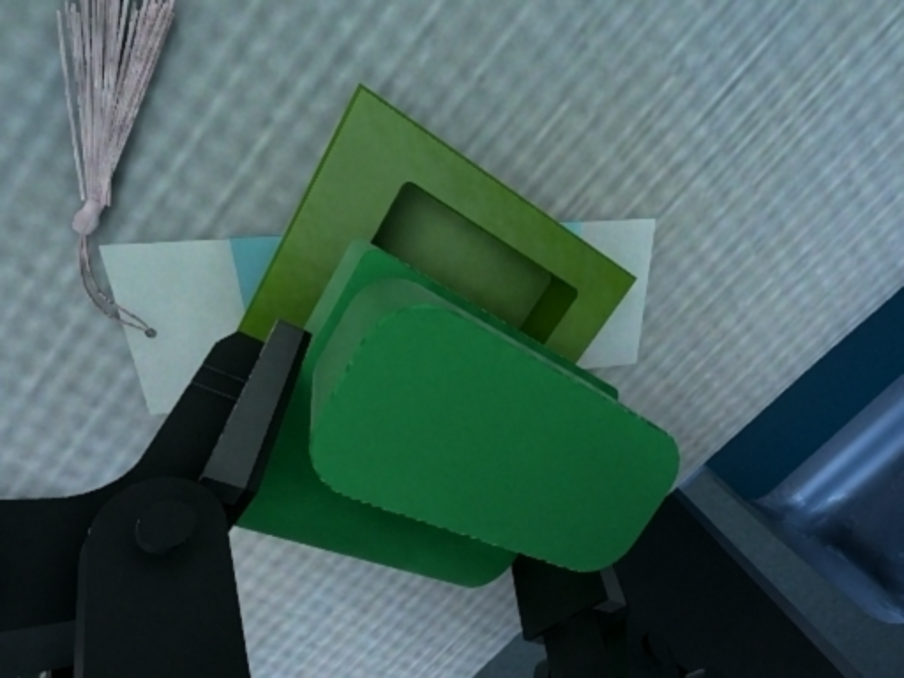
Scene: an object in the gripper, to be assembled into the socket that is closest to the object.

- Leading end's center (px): [404, 401]
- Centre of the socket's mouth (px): [444, 329]
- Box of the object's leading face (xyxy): [230, 234, 553, 529]
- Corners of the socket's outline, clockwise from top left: [406, 177], [580, 291], [473, 446], [301, 369]
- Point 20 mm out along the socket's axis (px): [455, 352]
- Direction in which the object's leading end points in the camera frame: [-0.29, -0.27, 0.92]
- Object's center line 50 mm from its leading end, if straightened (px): [424, 552]
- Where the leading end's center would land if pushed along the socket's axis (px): [399, 363]
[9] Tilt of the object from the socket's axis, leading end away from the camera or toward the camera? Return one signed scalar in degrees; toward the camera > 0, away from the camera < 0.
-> -2
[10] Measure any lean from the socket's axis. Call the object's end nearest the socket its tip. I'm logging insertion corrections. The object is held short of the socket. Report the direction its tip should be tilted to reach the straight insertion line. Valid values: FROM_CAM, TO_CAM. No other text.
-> TO_CAM
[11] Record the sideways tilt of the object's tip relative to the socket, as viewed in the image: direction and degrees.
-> Left, 8°
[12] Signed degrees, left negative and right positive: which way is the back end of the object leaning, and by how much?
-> +8°
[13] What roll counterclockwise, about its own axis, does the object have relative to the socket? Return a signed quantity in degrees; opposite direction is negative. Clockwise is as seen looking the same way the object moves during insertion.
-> -1
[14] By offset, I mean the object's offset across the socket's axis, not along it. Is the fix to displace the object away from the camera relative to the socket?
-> No
